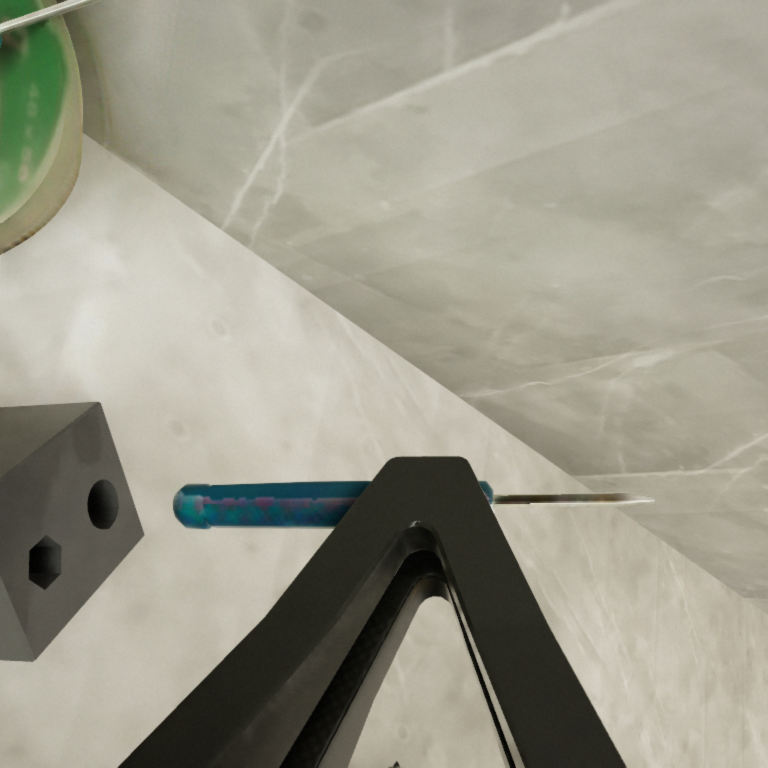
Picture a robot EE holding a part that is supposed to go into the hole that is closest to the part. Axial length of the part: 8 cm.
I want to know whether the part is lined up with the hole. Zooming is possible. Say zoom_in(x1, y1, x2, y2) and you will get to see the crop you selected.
zoom_in(80, 320, 400, 640)
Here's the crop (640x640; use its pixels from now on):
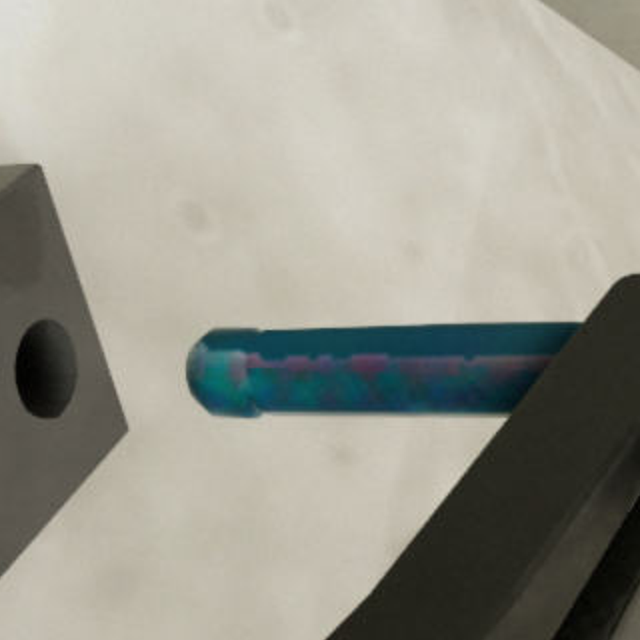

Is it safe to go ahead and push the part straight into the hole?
No. Tilt the part's back end 5° nearer to the camera, pivoting on its leading end. Then push it straight in.
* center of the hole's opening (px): [46, 369]
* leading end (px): [195, 372]
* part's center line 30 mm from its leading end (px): [525, 367]
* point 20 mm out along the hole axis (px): [243, 366]
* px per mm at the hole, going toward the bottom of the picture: 11.1
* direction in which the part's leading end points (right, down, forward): [-0.98, 0.04, 0.20]
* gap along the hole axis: 15.3 mm
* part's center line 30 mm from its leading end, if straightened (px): [515, 367]
